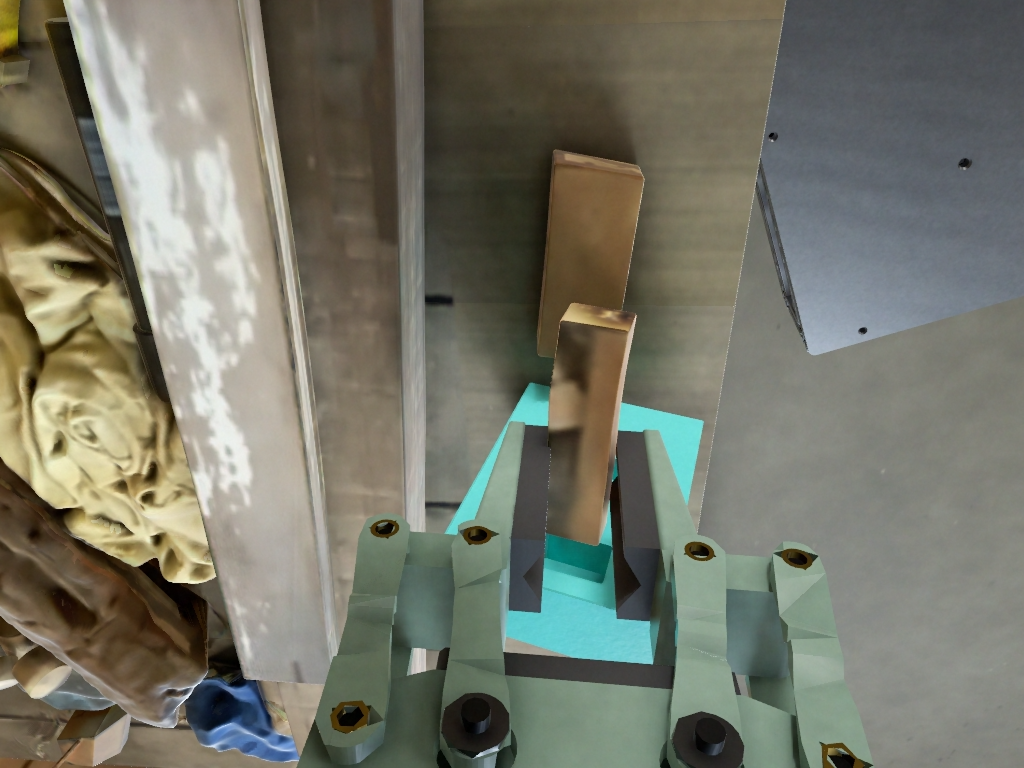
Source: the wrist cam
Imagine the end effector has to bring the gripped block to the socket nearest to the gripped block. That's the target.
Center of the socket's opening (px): (573, 554)
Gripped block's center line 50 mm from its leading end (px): (588, 389)
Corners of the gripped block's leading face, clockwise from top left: (555, 510), (607, 525), (597, 549), (544, 533)
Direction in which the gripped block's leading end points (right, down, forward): [-0.01, 0.82, 0.57]
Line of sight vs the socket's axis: 42 degrees
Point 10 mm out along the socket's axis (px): (576, 531)
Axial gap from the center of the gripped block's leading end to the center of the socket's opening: 13.8 mm
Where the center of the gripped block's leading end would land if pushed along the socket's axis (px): (572, 561)
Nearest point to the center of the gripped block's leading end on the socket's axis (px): (577, 522)
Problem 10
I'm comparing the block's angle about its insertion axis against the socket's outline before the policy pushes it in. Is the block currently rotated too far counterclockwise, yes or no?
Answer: No.
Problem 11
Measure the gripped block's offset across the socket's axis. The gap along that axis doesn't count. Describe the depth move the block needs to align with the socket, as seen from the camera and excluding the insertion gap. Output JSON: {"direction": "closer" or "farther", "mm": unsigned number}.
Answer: {"direction": "farther", "mm": 2.7}
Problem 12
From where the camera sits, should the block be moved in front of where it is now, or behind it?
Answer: behind
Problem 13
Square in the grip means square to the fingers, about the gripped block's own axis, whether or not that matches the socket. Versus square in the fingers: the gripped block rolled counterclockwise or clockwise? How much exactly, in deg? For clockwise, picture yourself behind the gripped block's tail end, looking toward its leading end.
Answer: Clockwise, 16 degrees
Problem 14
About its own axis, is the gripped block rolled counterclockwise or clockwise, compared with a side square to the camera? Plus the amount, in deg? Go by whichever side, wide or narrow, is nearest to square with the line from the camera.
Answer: Clockwise, 13 degrees
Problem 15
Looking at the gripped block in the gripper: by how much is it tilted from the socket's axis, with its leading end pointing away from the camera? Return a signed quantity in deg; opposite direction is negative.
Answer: 0
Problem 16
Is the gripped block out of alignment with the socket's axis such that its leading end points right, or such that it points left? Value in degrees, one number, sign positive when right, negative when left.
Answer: 1
